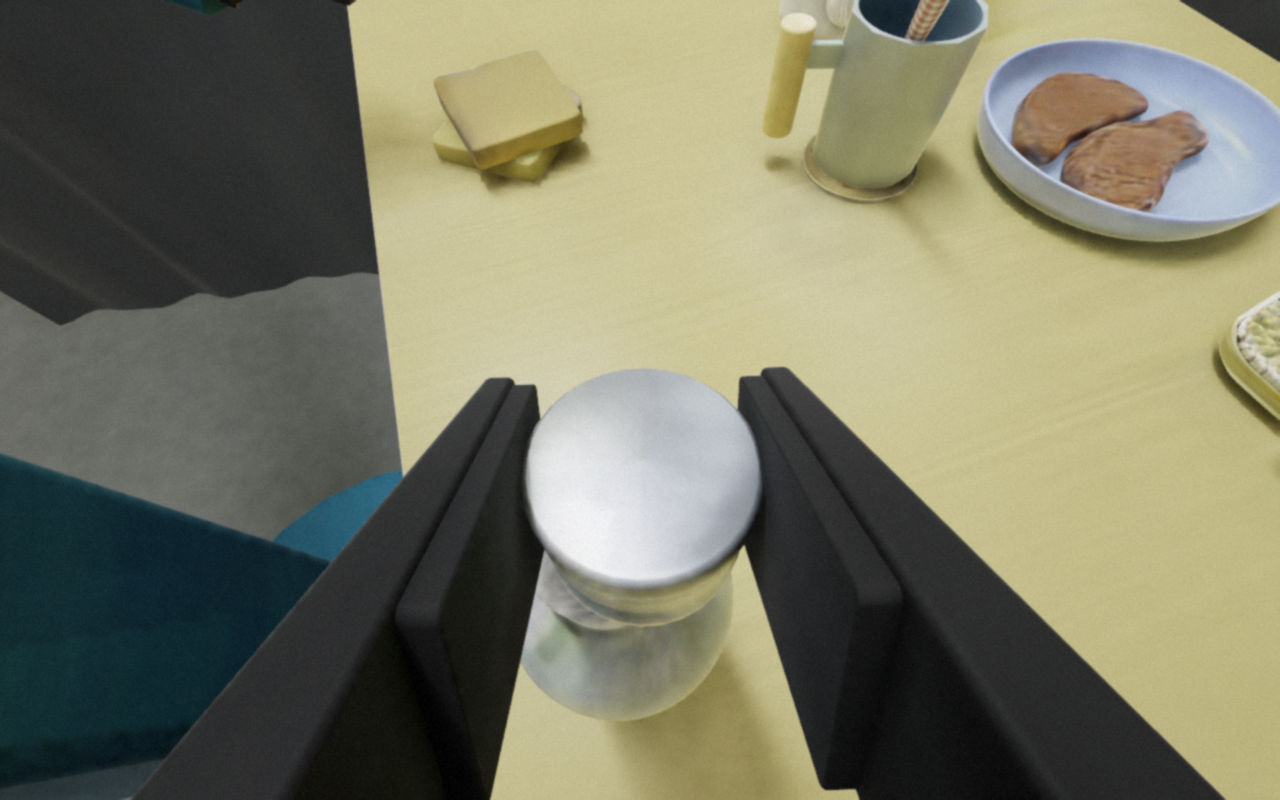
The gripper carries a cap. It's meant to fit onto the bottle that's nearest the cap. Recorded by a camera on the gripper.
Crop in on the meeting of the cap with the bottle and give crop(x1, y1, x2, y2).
crop(440, 280, 930, 770)
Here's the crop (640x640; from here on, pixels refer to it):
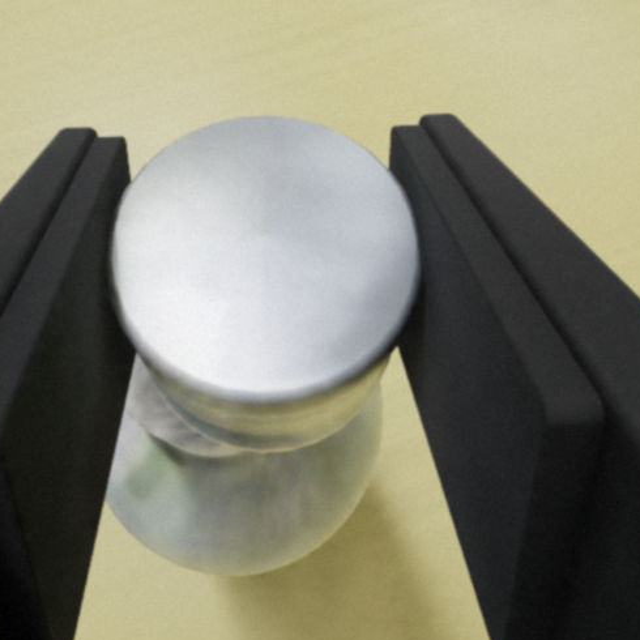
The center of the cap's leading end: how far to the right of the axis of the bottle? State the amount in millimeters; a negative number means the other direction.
+9
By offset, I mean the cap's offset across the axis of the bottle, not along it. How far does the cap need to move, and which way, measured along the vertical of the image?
1 mm toward the top
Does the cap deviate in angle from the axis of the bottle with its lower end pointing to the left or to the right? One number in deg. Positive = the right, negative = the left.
-1
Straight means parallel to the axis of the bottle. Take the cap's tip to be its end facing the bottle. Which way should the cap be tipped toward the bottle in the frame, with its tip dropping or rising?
rising
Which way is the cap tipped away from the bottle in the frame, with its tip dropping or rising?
dropping
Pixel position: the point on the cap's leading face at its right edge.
(389, 321)
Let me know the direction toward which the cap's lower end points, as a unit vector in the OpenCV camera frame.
[0.02, 0.55, 0.83]
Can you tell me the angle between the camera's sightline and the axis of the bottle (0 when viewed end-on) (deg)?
14 degrees
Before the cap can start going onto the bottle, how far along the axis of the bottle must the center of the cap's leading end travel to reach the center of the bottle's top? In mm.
Can't tell exactly when looking along the axis: probably 8 to 19 mm. A side view would help.
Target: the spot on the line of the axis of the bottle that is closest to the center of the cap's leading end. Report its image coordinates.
(186, 311)
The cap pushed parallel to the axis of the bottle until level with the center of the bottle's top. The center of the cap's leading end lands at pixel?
(269, 350)
